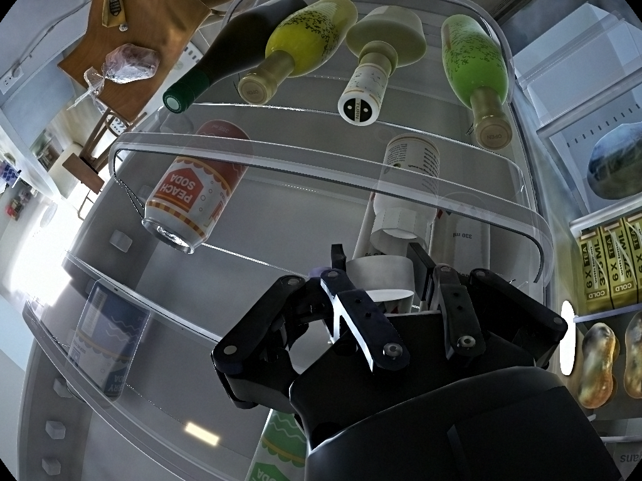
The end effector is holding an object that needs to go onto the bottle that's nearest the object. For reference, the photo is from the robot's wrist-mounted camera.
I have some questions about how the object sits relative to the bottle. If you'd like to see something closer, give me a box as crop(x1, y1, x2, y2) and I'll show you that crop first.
crop(320, 160, 470, 310)
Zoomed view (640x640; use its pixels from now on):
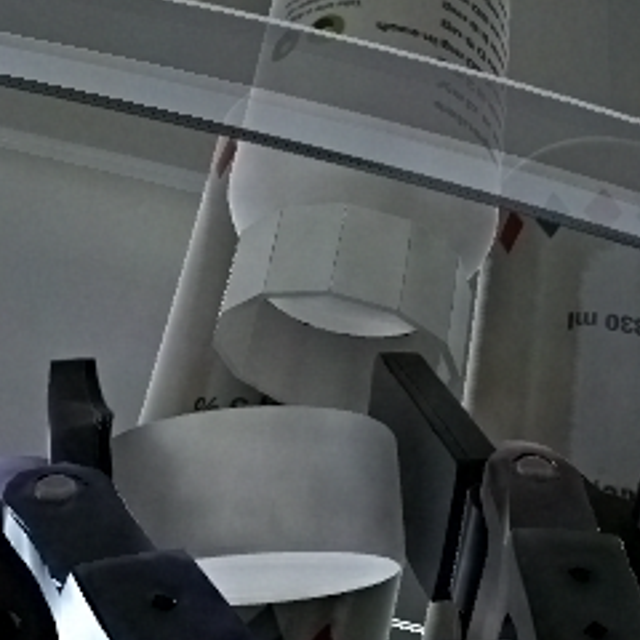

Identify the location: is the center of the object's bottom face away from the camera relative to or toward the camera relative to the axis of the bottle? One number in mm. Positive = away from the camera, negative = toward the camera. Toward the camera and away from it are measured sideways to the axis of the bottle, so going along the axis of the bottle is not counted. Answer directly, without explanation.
0.3

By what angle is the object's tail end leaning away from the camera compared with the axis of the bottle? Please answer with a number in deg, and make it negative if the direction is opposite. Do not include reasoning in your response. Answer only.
6

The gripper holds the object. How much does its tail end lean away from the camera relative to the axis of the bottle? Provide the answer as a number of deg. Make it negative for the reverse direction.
6

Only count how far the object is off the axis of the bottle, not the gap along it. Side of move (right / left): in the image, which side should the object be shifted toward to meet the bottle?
Right

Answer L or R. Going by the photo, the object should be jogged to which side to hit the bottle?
R

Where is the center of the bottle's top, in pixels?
x=334, y=362

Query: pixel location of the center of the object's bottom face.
x=242, y=454

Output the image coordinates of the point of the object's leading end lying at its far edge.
x=233, y=492

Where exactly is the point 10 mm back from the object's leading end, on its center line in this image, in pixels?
x=247, y=522

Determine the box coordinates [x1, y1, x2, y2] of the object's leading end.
[89, 404, 395, 493]

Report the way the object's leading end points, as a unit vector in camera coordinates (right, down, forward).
[0.00, -0.93, 0.37]

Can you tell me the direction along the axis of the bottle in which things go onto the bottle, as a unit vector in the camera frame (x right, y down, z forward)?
[0.31, -0.86, 0.41]

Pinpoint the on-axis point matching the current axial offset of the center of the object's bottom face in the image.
x=311, y=469

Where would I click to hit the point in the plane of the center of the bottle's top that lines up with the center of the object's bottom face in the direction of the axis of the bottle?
x=269, y=348
